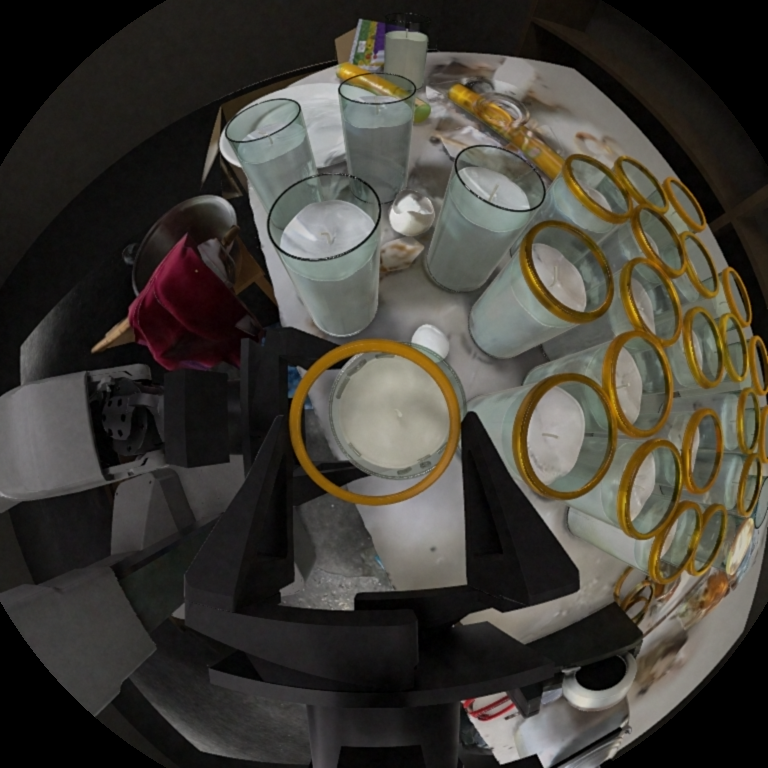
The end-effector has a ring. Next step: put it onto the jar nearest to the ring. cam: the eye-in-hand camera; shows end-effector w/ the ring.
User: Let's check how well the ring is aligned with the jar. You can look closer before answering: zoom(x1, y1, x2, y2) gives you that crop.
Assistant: zoom(170, 240, 540, 610)
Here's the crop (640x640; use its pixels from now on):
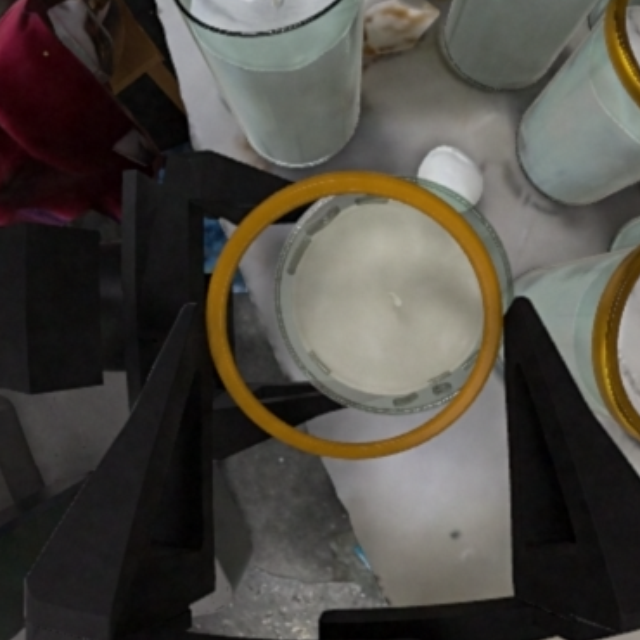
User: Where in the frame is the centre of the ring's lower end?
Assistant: (354,318)
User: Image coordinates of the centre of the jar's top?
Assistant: (395,294)
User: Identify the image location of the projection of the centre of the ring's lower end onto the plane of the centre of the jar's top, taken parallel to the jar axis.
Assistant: (355,317)
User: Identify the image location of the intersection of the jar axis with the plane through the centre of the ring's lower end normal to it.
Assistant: (398,293)
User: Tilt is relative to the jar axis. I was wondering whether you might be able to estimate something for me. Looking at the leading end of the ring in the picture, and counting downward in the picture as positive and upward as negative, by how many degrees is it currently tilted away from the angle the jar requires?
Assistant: -13°
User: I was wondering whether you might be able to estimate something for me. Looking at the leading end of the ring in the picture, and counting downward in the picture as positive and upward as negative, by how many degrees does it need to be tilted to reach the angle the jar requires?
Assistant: +13°
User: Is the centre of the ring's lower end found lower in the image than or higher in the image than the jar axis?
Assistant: Lower
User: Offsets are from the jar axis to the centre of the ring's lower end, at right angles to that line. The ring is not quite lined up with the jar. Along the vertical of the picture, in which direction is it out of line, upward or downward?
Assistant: Downward
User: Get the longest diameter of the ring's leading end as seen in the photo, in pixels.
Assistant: 285
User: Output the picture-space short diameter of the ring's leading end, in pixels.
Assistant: 275
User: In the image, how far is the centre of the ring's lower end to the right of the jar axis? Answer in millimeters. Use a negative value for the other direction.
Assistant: -11.2
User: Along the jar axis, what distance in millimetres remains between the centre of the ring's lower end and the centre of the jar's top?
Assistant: Unclear from nearly end-on: probably 4 to 20 mm. A side view would settle it.
